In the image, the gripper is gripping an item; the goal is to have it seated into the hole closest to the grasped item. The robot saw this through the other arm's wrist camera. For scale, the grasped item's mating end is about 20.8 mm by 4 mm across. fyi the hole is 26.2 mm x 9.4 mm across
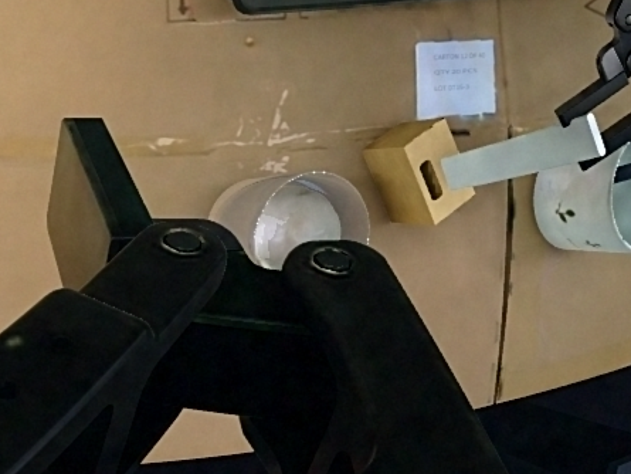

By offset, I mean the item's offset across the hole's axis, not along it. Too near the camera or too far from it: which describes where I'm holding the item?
Too near the camera.
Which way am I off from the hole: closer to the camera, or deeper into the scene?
Closer to the camera.
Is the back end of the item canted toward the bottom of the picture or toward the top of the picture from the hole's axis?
up
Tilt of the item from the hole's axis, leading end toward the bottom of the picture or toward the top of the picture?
down
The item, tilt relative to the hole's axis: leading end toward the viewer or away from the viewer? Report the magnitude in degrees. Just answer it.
away, 5.4°
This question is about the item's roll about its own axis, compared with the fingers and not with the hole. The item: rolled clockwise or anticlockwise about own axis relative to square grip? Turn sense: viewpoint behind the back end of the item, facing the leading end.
clockwise
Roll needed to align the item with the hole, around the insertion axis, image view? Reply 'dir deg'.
ccw 10.7
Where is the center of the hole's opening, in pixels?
[431, 180]
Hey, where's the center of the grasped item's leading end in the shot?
[447, 174]
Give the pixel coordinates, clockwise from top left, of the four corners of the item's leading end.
[439, 159], [445, 157], [454, 189], [449, 191]
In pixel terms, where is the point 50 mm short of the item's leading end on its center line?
[489, 163]
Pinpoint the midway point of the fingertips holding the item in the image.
[569, 140]
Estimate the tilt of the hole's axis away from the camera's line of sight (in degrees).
33.1°
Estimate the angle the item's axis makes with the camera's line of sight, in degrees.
29.2°
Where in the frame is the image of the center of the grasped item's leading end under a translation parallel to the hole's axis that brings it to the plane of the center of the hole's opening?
[428, 175]
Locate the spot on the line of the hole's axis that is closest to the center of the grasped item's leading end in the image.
[450, 179]
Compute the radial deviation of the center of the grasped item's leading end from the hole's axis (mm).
3.9 mm
